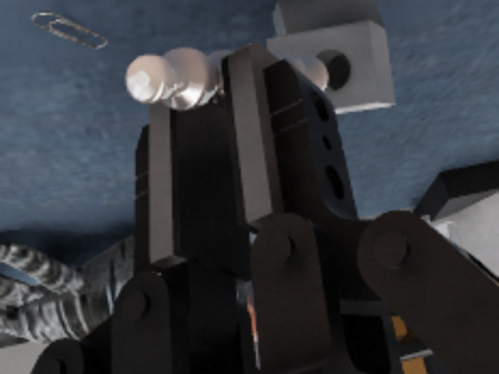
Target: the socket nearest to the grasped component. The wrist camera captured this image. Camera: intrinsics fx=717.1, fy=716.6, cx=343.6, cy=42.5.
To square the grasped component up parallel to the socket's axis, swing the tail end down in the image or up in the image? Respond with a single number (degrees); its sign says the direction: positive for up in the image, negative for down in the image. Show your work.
Leading end at (309, 77)
50 mm back along its center line: (224, 78)
If it were straight, that would be at (229, 60)
The difference has a component of 18.0 px down in the image
At about 4.83 px/mm, that's 18.0 / 4.83 = 3.7 mm
Its tail end leans asin(3.7 / 50) = 4° that way, so its leading end points up in the image
So: 4
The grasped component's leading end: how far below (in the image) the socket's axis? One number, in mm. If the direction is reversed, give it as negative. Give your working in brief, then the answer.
Leading end at (309, 77), socket at (330, 70)
Gap along the axis ≈ 12.6 mm
Pushed straight in, it lands at (323, 80)
Its miss has a component of 11.4 px down in the image
Scale that way ≈ 3.44 px/mm
Offset = 11.4 / 3.44 = 3.3 mm
So: 3.3
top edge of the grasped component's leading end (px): (313, 56)
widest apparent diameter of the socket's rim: 42 px
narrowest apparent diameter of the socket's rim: 40 px
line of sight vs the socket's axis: 18 degrees
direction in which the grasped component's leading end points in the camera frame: [0.30, 0.04, 0.95]
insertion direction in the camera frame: [0.28, 0.11, 0.95]
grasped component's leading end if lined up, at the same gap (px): (316, 66)
